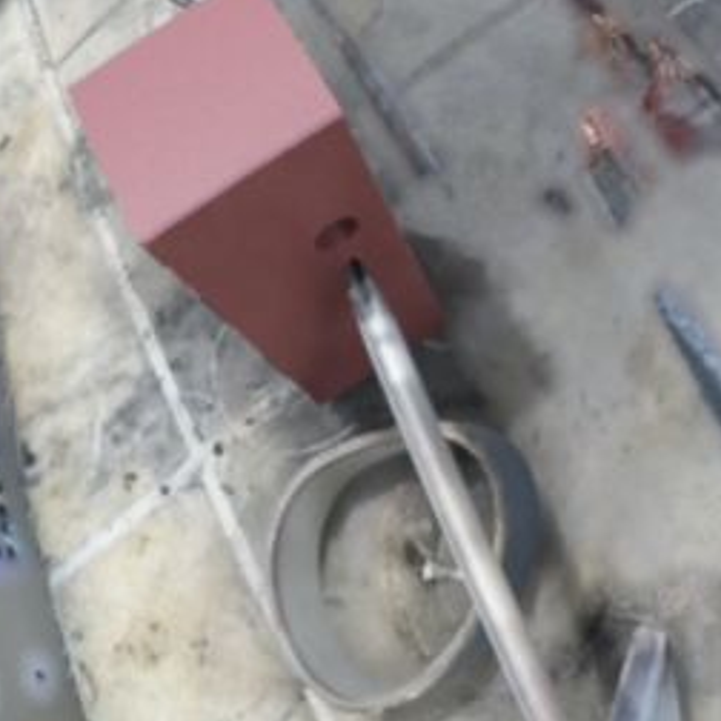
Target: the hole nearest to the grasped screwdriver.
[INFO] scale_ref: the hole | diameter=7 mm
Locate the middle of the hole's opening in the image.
(336, 233)
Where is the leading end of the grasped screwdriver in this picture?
(351, 259)
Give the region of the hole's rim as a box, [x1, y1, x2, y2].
[314, 217, 358, 250]
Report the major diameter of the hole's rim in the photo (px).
49 px
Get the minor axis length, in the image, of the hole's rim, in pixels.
23 px
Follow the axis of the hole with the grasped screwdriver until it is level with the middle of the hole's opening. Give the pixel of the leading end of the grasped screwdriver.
(348, 253)
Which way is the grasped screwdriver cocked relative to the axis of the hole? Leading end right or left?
Right
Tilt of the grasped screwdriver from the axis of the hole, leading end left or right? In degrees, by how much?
Right, 9°
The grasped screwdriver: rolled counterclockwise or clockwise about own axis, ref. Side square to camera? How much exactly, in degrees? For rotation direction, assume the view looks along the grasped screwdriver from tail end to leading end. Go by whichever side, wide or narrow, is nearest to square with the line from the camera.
Unclear from this view: somewhere between 6° counterclockwise and 44° counterclockwise. I'd look again from closer, or from another side.
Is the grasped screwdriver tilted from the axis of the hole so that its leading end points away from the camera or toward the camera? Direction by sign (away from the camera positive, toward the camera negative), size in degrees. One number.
+1
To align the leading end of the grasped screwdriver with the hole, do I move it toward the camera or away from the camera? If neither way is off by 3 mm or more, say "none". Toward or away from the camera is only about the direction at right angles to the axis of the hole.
Toward
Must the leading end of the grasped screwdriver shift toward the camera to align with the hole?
Yes
